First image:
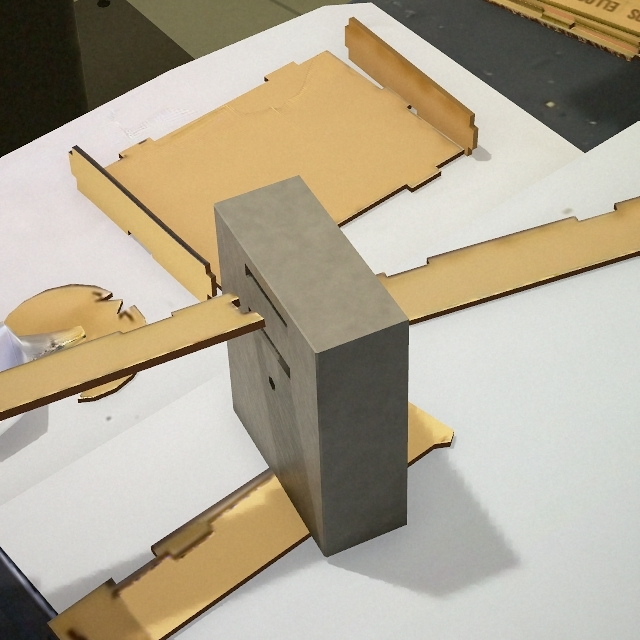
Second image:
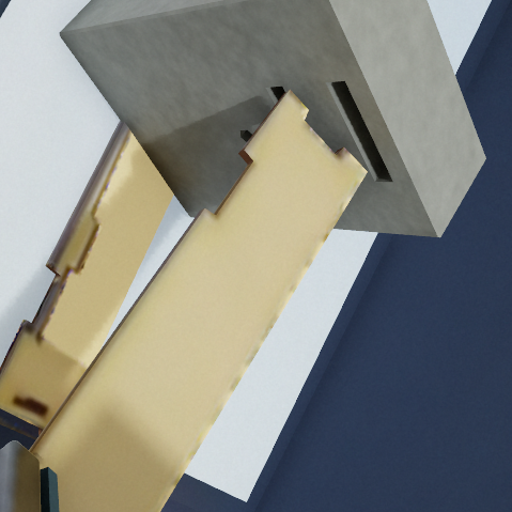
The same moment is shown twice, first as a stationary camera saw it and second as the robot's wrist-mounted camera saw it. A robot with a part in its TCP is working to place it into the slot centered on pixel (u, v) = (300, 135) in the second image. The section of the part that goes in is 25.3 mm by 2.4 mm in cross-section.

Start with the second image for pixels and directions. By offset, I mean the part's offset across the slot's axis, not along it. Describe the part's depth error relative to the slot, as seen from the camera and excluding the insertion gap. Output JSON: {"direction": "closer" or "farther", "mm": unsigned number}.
{"direction": "closer", "mm": 12}
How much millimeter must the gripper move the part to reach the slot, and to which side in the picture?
4 mm to the left
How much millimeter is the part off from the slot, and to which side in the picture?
4 mm to the right
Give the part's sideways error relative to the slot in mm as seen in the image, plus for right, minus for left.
+4 mm
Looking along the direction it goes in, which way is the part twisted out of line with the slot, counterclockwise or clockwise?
It's twisted 22° counterclockwise out of line.
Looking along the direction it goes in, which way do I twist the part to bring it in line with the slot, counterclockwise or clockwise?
Twist it 22° clockwise.
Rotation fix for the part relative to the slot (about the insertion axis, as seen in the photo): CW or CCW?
CW
